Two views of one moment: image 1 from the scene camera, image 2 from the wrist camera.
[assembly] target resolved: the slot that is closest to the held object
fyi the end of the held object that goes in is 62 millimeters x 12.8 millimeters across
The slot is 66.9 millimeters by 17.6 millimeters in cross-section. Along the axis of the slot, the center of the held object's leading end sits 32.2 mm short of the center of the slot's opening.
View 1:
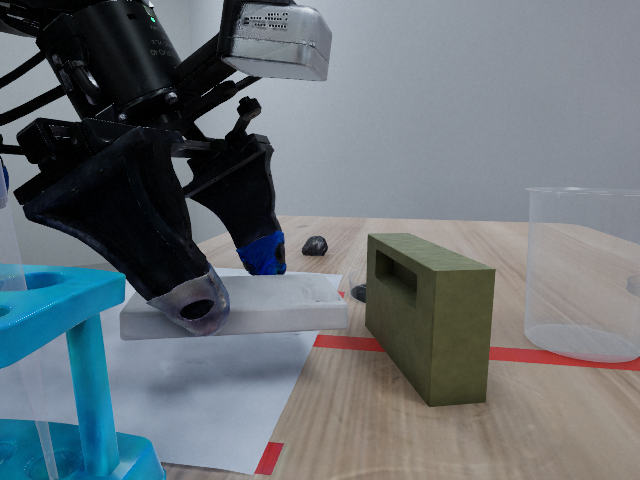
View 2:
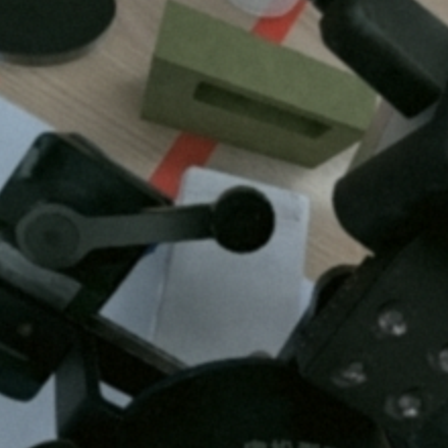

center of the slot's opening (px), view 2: (264, 113)
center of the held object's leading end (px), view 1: (335, 298)
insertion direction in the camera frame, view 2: [0.12, -0.95, 0.29]
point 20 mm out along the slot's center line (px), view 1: (357, 277)
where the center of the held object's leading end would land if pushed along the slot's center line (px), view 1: (393, 295)
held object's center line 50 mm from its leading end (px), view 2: (234, 288)
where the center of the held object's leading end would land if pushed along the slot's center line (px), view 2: (259, 123)
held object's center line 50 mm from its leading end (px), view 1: (240, 301)
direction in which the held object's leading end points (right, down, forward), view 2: [0.11, -0.95, 0.29]
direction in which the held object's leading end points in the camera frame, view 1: [0.98, -0.01, 0.18]
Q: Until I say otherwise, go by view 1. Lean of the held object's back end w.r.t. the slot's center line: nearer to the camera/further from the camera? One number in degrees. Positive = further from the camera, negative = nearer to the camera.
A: 0
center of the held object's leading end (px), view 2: (249, 182)
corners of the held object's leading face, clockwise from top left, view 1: (325, 273), (349, 304), (349, 329), (324, 293)
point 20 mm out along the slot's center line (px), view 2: (258, 151)
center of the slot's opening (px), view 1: (393, 275)
